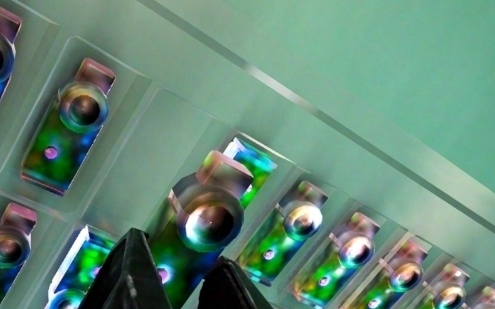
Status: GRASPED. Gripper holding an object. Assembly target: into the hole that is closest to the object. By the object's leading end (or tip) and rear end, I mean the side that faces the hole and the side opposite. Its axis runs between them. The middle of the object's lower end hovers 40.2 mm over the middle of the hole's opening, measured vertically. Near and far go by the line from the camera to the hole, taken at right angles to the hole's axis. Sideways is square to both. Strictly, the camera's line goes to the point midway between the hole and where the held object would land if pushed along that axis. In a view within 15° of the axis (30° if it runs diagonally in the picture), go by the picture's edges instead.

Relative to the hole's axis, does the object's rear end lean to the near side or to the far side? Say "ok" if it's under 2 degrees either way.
ok
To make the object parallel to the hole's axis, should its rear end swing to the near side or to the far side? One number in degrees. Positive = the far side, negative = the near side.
0
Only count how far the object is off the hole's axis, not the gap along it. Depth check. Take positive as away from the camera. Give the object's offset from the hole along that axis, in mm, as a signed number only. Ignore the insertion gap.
-8
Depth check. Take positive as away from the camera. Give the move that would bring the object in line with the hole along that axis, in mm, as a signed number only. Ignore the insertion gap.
+8
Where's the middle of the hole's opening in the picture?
[154, 173]
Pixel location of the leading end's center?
[179, 229]
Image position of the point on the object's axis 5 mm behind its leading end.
[186, 242]
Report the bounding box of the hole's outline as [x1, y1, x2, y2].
[80, 84, 231, 248]
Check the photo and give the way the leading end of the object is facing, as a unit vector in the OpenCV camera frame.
[-0.20, -0.50, 0.84]
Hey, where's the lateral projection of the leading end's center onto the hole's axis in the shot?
[194, 258]
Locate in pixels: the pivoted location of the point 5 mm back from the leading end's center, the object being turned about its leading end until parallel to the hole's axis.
[186, 243]
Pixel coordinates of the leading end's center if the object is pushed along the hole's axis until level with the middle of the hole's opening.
[141, 148]
